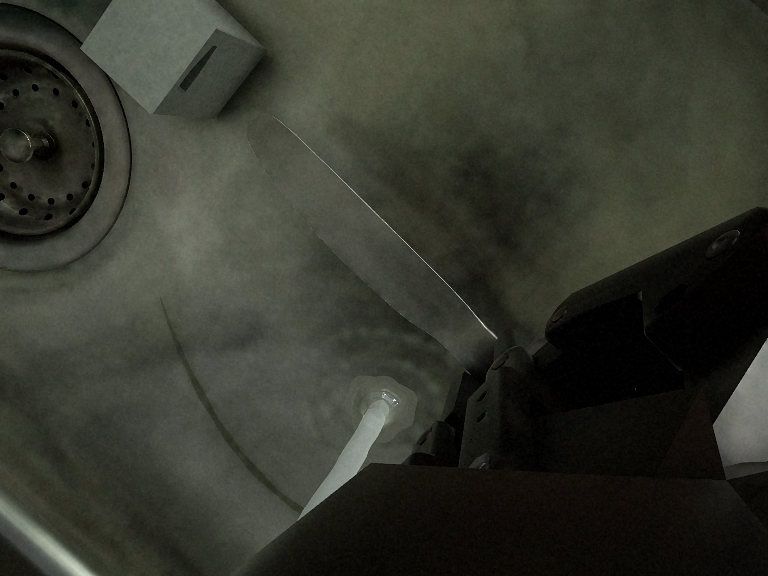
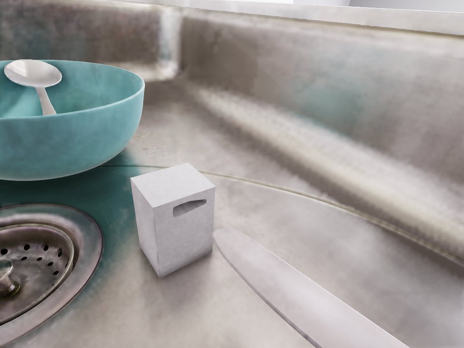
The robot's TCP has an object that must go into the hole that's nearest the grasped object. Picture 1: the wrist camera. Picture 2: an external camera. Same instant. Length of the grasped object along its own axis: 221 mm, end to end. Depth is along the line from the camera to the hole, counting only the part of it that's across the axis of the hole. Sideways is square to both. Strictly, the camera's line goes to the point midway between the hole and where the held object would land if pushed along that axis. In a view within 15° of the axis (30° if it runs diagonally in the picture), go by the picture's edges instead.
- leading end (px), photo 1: (250, 120)
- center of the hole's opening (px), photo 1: (196, 69)
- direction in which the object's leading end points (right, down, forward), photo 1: [-0.70, -0.71, 0.11]
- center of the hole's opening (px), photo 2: (190, 206)
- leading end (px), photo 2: (217, 230)
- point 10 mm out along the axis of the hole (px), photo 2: (200, 216)
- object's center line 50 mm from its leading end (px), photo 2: (304, 295)
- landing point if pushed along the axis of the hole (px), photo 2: (190, 202)
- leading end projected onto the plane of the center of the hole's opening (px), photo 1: (194, 67)

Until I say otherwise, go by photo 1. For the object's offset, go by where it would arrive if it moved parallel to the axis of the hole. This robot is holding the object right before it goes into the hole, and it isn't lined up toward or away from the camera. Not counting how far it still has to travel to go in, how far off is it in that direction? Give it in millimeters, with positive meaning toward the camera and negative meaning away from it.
+2.3 mm

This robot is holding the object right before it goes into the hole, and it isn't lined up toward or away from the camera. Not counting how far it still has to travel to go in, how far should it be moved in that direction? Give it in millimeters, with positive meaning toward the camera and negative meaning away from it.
-2.3 mm

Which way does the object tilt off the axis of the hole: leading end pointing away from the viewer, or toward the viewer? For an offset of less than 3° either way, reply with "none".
away

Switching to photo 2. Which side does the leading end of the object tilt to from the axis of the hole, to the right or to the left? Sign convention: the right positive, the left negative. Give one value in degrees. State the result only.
-7

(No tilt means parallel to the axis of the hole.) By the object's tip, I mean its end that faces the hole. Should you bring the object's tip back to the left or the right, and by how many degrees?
The right, 7°
